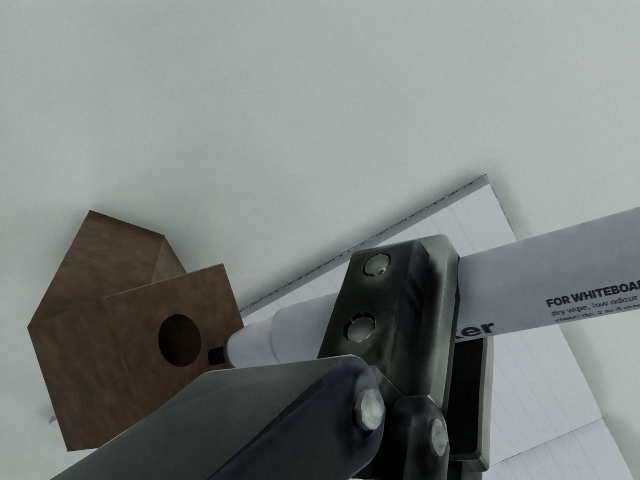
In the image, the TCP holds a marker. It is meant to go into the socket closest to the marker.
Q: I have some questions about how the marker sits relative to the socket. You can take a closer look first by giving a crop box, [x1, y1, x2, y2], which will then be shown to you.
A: [130, 190, 410, 470]
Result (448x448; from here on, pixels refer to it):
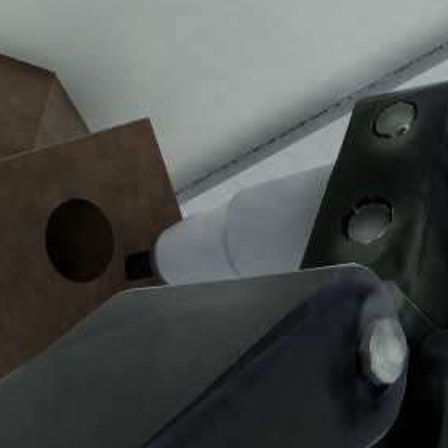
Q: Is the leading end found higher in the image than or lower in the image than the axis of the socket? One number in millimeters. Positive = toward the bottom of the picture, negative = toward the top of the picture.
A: 6.5
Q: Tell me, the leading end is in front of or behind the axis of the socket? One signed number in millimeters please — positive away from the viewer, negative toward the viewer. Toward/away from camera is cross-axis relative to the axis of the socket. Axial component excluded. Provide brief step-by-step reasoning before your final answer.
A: Leading end at [127, 268], socket at [80, 240]
Gap along the axis ≈ 0.9 mm
Pushed straight in, it lands at [123, 269]
Its miss has a component of 35.5 px away from the viewer
Scale that way ≈ 4.73 px/mm
Offset = 35.5 / 4.73 = 7.5 mm
Final answer: 7.5
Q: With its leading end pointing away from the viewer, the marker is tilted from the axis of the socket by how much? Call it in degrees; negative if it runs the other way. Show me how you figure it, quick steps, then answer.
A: If it were straight, the marker would be seen about 42° from end-on
It's seen about 47° from end-on
Its back end leans 47 - 42 = 5° away from the viewer, so its leading end points toward the viewer
Final answer: -5
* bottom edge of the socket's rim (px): [89, 282]
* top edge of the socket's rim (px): [71, 198]
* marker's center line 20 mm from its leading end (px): [220, 247]
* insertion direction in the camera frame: [-0.78, 0.28, 0.56]
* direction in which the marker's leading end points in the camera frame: [-0.84, 0.28, 0.48]
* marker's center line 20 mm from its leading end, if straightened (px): [212, 248]
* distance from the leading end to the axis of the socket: 9.9 mm
